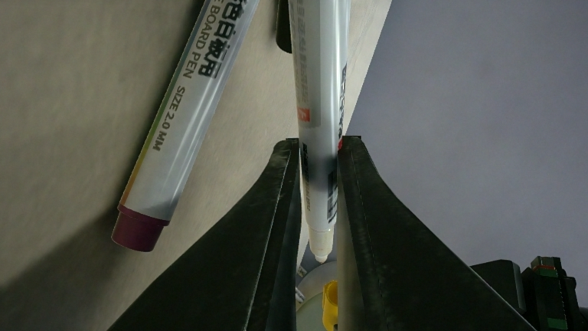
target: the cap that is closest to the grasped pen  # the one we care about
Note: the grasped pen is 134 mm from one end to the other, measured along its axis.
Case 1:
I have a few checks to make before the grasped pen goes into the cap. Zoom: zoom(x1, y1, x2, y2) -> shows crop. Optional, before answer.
zoom(240, 190, 370, 320)
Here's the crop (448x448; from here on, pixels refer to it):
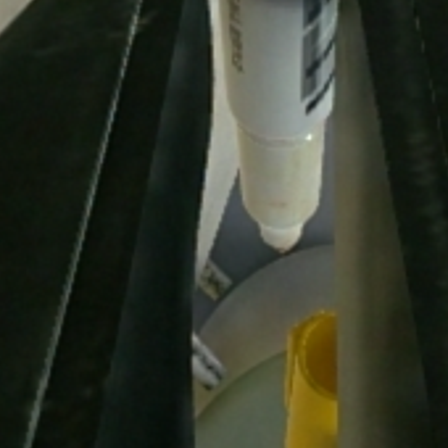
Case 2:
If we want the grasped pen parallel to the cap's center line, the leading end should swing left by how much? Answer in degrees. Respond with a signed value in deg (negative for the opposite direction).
1
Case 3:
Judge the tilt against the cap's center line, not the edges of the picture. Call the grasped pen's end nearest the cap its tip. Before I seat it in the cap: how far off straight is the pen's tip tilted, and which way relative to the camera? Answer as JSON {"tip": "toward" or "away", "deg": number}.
{"tip": "toward", "deg": 2}
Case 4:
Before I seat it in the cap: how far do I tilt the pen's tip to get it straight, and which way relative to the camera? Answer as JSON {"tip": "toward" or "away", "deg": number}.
{"tip": "away", "deg": 2}
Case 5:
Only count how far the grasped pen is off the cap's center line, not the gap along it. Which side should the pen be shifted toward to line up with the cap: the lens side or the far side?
the lens side
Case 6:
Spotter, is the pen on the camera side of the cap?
No
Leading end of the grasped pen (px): (280, 247)
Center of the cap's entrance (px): (344, 354)
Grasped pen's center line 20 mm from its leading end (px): (280, 162)
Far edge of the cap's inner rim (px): (347, 315)
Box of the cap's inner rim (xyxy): [303, 315, 384, 395]
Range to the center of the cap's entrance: 17.7 cm
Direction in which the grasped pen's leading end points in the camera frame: [0.05, 0.60, 0.80]
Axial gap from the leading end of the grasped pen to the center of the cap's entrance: 14.8 mm
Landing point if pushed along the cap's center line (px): (279, 295)
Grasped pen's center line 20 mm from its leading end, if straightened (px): (282, 169)
